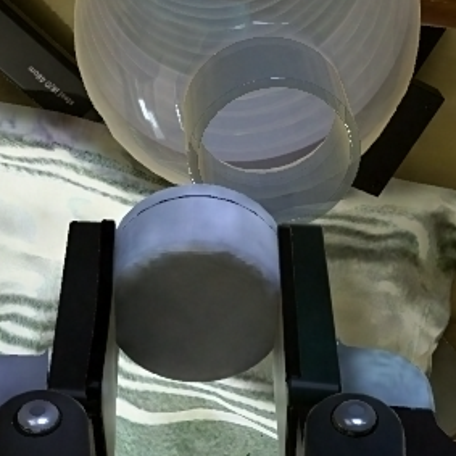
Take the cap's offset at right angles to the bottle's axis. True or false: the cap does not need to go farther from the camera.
True

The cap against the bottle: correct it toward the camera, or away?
toward the camera

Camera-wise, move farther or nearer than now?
Nearer

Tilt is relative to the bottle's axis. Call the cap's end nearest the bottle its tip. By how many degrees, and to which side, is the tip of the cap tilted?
4° to the right

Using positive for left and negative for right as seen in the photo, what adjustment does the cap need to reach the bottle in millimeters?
-13.5 mm

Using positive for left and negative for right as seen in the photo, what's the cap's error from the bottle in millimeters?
+13.5 mm

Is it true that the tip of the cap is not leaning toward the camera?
No
